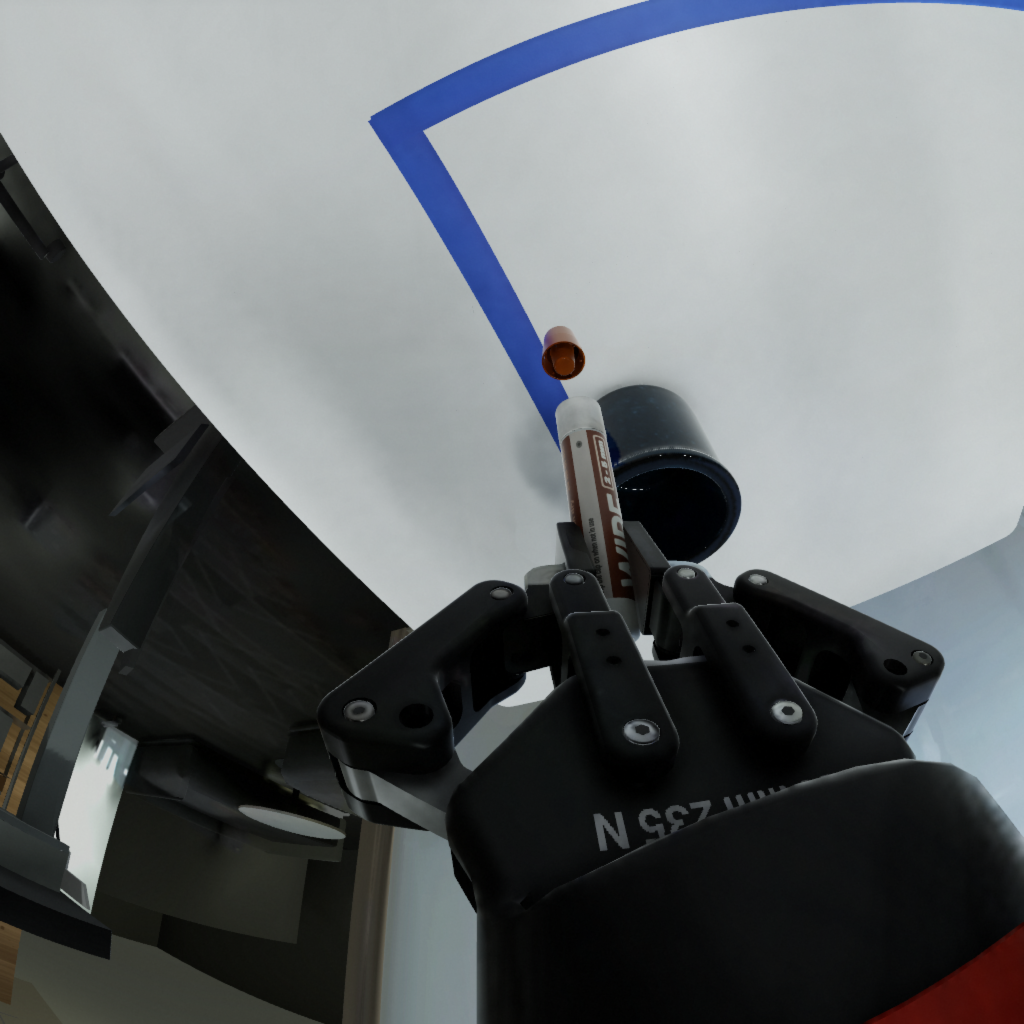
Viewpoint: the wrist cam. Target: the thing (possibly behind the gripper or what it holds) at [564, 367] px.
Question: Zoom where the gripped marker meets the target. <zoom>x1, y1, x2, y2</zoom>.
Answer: <zoom>480, 310, 650, 480</zoom>
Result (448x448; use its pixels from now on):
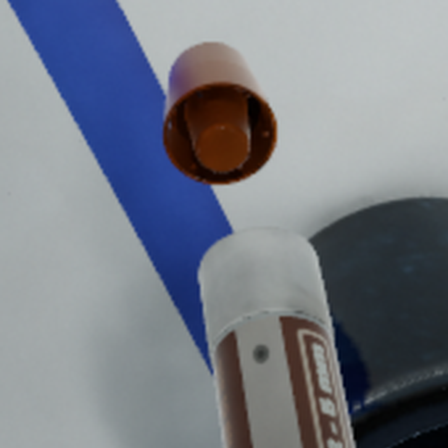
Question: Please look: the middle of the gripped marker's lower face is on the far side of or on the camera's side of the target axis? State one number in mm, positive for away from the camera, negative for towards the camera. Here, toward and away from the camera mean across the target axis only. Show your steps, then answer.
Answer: Leading end at [258, 267], target at [222, 150]
Gap along the axis ≈ 21.9 mm
Pushed straight on, it lands at [245, 198]
Its miss has a component of 50.8 px away from the camera
Scale that way ≈ 5.49 px/mm
Offset = 50.8 / 5.49 = 9.3 mm
Answer: +9.3
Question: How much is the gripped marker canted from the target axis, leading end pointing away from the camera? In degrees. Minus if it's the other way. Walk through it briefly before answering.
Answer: If it were straight, the gripped marker would be seen about 32° from end-on
It's seen about 48° from end-on
Its rear end leans 48 - 32 = 16° away from the camera, so its leading end points towards the camera
Answer: -16
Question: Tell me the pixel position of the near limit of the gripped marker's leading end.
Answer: [251, 226]
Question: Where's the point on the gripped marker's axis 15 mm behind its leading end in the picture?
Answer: [271, 344]
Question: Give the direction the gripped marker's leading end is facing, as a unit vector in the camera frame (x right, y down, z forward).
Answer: [-0.05, -0.85, 0.53]
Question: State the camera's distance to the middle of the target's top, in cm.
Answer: 21.6 cm
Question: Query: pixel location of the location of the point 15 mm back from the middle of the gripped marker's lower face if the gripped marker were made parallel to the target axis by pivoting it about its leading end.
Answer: [268, 323]
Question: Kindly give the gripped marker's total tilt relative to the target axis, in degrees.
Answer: 16
